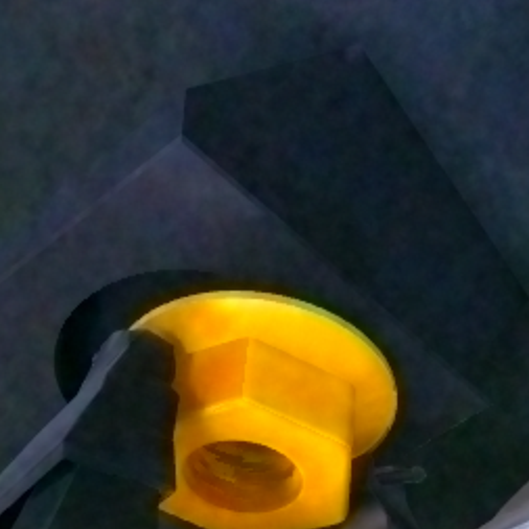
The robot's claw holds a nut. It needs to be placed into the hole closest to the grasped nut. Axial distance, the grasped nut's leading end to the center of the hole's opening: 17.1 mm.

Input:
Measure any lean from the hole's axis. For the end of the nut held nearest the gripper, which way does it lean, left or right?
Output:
left
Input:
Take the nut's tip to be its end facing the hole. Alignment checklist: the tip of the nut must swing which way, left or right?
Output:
left
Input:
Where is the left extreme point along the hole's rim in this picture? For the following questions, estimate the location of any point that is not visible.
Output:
(53, 363)
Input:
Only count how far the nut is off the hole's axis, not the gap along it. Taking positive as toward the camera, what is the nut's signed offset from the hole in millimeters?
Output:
+14.9 mm
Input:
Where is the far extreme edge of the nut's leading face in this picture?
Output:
(248, 472)
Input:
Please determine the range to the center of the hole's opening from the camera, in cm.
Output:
18.7 cm
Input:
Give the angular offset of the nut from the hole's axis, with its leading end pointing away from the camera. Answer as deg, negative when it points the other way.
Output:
-6
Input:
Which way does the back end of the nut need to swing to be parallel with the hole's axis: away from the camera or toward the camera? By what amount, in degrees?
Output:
Toward, 6 degrees
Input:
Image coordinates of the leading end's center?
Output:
(252, 388)
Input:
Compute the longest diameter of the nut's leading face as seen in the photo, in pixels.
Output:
285 px
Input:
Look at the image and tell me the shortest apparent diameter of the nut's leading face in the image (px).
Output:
180 px
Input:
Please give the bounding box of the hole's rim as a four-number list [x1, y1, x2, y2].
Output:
[53, 269, 315, 461]
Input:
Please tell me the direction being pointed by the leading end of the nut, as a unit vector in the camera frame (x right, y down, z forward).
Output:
[0.13, -0.59, 0.79]
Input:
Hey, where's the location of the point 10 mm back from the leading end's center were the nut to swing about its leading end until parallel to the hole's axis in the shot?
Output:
(252, 453)
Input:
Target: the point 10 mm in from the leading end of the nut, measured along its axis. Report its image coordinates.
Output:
(244, 458)
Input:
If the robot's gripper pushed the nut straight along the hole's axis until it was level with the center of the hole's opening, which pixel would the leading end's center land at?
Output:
(253, 292)
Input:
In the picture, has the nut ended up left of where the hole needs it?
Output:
No
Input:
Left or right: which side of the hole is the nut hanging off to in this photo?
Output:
right
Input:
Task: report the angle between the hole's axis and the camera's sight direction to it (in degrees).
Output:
45 degrees
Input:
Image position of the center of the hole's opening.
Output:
(184, 370)
